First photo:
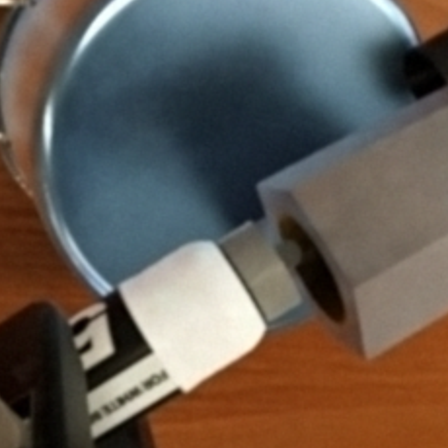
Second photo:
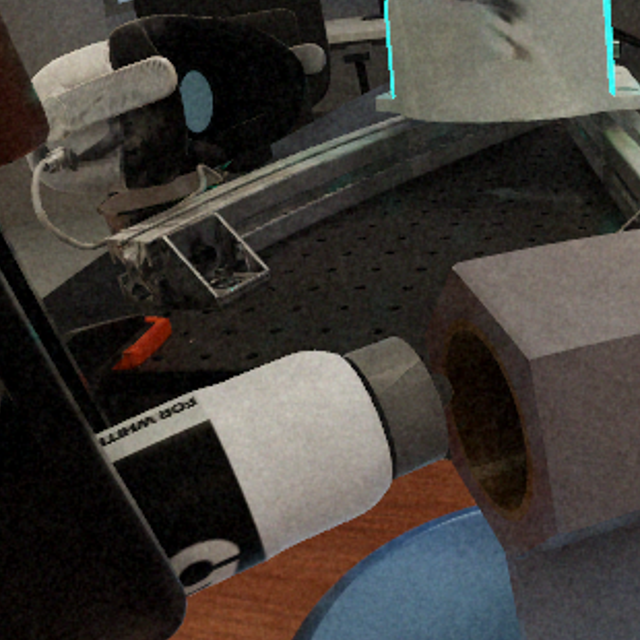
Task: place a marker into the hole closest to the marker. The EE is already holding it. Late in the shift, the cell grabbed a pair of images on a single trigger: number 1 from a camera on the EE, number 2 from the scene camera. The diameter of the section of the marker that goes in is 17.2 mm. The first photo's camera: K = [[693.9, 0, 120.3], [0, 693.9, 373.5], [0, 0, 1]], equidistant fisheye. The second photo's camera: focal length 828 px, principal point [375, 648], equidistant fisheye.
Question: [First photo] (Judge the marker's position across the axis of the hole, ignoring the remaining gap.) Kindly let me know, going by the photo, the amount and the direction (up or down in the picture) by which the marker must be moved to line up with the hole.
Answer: Down, 3.5 mm

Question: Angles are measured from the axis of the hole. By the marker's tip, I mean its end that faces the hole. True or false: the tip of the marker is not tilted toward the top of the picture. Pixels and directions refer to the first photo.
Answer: False

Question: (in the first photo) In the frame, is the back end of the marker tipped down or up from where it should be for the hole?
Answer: down

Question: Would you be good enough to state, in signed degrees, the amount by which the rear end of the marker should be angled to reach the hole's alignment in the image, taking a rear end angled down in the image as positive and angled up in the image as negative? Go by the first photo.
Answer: -3°

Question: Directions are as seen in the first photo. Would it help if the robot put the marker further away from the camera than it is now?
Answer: Yes

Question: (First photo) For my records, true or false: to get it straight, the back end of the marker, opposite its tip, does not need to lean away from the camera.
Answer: True
